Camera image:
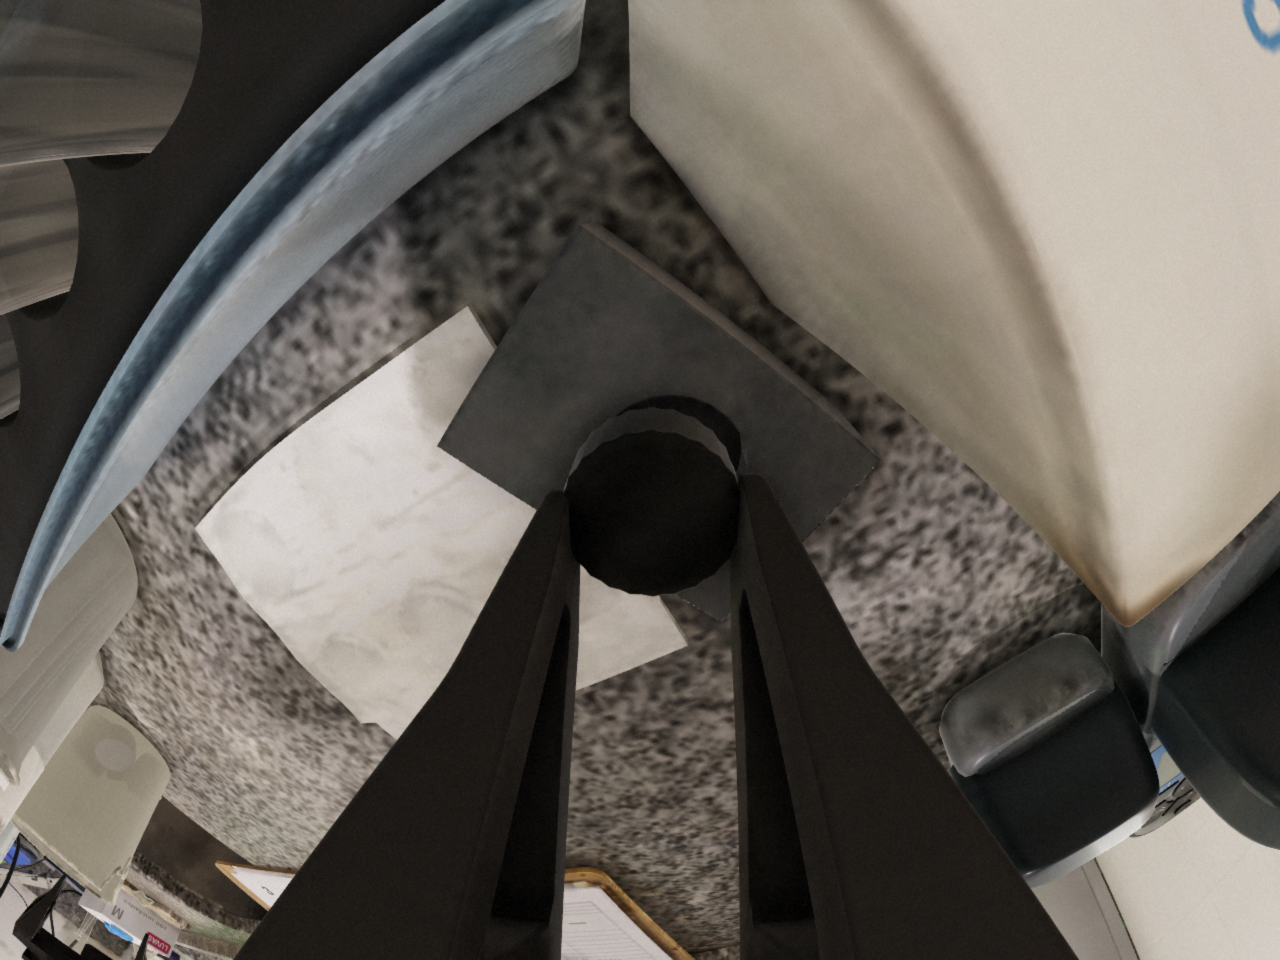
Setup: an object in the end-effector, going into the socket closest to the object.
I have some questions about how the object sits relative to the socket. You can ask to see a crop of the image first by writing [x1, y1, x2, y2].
[530, 320, 880, 670]
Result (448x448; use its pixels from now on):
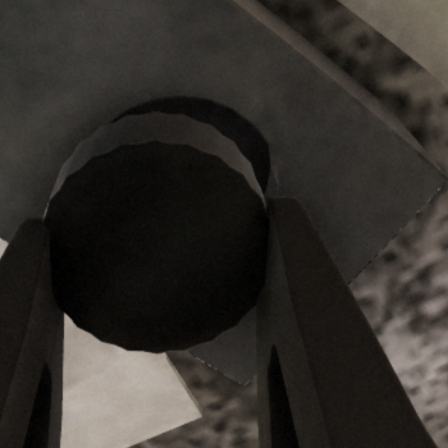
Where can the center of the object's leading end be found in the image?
(157, 210)
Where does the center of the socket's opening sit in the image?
(179, 191)
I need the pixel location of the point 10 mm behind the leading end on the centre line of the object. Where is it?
(157, 246)
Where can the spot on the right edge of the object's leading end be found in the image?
(261, 205)
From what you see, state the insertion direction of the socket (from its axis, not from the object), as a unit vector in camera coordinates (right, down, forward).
[0.01, -0.45, 0.89]
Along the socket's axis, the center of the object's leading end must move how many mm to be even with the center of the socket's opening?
11 mm
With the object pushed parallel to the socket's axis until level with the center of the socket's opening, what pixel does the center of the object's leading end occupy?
(156, 173)
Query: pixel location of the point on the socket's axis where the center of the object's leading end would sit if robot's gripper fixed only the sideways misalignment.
(182, 229)
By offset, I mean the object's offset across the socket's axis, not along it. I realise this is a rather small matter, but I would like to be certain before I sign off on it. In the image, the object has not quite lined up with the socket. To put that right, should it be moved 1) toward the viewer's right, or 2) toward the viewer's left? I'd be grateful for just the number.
1
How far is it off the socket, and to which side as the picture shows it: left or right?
3 mm to the left
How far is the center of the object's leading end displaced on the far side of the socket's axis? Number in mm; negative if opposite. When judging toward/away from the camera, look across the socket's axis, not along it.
-3
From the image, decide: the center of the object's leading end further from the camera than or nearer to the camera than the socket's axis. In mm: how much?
3 mm nearer
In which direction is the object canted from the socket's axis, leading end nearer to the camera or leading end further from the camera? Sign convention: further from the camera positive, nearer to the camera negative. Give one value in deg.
4
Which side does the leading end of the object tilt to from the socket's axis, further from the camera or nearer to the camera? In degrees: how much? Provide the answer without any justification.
4° further
